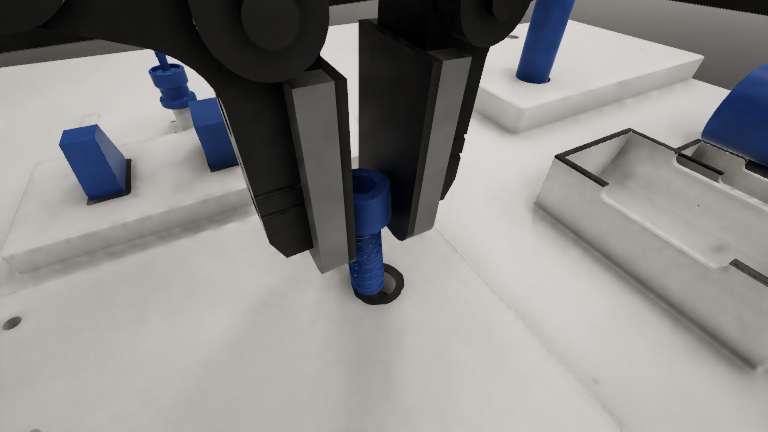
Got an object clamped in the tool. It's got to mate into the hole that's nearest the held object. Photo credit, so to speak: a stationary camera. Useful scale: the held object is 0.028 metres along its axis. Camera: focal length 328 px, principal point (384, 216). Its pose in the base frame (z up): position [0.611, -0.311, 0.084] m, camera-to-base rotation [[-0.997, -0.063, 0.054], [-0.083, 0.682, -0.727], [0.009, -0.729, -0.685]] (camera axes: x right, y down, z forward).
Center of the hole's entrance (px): (377, 282)
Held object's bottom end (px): (368, 282)
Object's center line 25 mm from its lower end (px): (360, 198)
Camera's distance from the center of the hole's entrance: 8.3 cm
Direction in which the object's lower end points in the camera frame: [0.03, 0.79, 0.61]
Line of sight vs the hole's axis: 35°
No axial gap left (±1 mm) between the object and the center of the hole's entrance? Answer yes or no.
Yes
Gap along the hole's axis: 1 mm
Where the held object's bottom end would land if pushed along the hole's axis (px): (368, 283)
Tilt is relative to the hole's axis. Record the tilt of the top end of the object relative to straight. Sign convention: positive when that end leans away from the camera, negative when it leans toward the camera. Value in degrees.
6°
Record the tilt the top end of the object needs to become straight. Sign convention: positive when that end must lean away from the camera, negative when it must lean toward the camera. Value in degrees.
-6°
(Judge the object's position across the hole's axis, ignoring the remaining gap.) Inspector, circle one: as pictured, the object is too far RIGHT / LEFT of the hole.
Left
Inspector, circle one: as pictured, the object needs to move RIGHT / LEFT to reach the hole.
Right
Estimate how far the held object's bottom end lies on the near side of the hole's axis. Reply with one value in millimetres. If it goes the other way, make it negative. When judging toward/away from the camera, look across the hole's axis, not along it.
0
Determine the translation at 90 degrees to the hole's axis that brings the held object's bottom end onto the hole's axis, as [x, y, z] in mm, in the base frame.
[-2.4, -0.5, 0.0]
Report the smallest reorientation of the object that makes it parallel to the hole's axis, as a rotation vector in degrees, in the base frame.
[-6, -3, 0]
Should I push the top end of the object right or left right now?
Right
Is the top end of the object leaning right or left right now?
Left
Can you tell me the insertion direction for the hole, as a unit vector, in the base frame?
[0.00, 0.00, -1.00]
